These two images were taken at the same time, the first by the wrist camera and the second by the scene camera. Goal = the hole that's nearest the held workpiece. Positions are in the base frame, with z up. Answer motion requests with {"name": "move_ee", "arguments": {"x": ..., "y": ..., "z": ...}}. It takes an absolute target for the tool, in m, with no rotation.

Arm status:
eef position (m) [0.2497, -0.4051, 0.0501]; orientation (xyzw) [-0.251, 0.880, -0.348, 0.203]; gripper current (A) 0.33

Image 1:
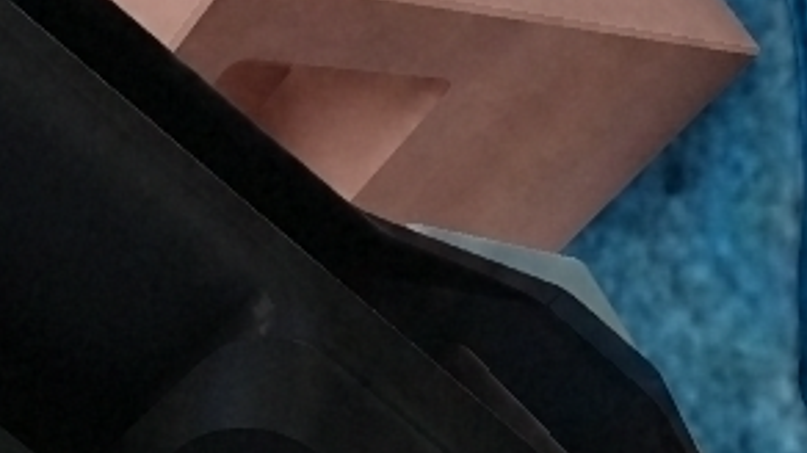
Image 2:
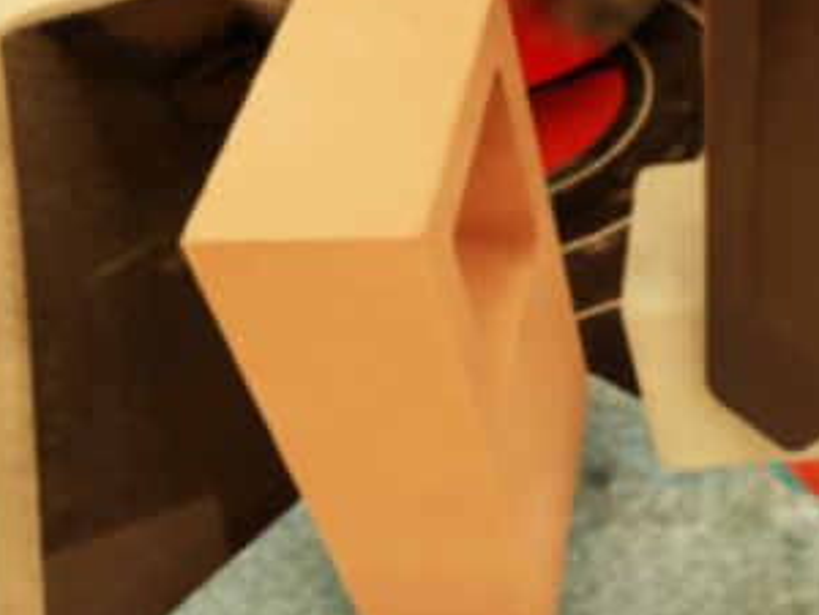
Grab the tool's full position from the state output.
[0.2497, -0.4051, 0.0501]
